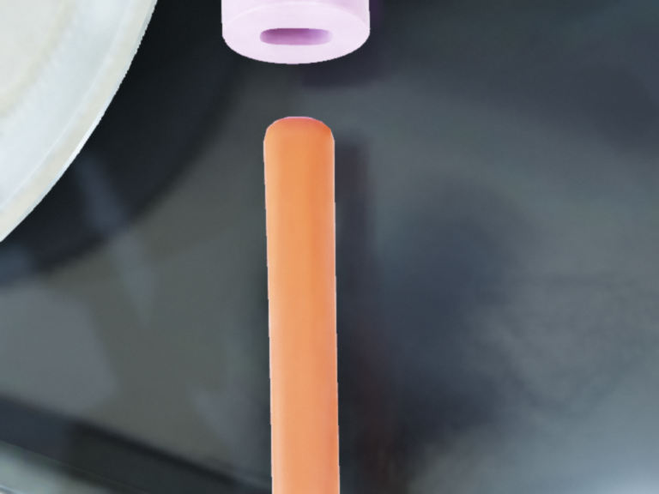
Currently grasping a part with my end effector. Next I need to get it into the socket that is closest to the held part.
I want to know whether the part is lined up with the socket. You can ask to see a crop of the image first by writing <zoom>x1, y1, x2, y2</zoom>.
<zoom>150, 0, 520, 370</zoom>
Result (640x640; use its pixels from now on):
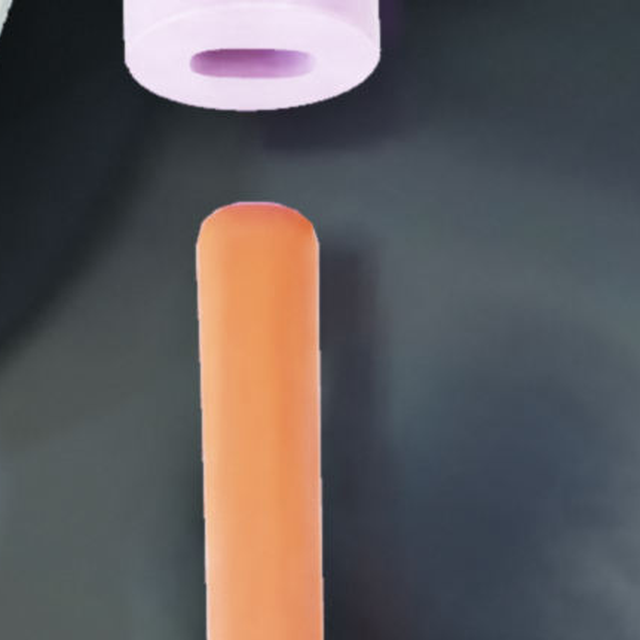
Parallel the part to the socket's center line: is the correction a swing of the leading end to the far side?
No
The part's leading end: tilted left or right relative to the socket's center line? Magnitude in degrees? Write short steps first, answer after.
Leading end at [256, 209]
50 mm back along its center line: [263, 569]
If it were straight, that would be at [269, 577]
The difference has a component of 6.1 px left
At about 7.8 px/mm, that's 6.1 / 7.8 = 0.8 mm
Its rear end leans asin(0.8 / 50) = 1° that way, so its leading end points right
Final answer: Right, 1°
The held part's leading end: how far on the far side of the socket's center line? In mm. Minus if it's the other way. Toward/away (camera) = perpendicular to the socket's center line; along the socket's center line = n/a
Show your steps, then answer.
Leading end at [256, 209], socket at [253, 63]
Gap along the axis ≈ 20.7 mm
Pushed straight in, it lands at [251, 64]
Its miss has a component of 0.4 px to the far side
Scale that way ≈ 2.93 px/mm
Offset = 0.4 / 2.93 = 0.1 mm
Final answer: +0.1
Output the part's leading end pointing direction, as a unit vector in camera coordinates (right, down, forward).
[-0.03, -0.95, 0.30]
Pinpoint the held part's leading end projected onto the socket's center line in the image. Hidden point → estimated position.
[258, 208]
